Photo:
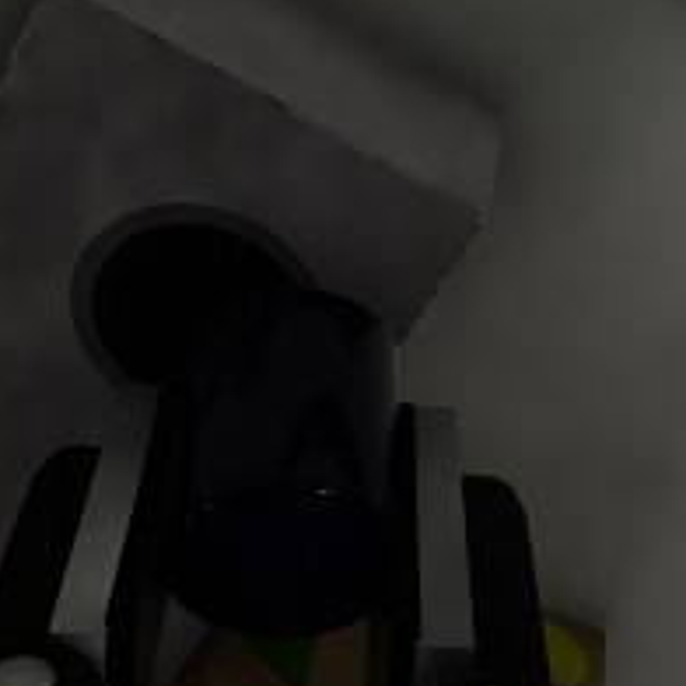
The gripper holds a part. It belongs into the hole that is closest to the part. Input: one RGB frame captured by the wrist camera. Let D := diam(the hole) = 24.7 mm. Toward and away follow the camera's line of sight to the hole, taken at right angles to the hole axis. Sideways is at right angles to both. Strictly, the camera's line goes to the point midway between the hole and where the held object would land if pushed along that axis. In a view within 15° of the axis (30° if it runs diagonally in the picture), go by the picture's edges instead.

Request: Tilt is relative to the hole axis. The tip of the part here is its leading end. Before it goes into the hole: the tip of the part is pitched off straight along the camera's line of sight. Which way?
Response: Toward the lens
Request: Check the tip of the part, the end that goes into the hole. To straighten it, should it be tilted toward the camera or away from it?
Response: Away from it
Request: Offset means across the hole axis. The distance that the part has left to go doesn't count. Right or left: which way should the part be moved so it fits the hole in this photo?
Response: left
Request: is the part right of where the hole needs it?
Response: yes
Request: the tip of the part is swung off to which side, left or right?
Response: left
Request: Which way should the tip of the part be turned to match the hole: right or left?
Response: Right
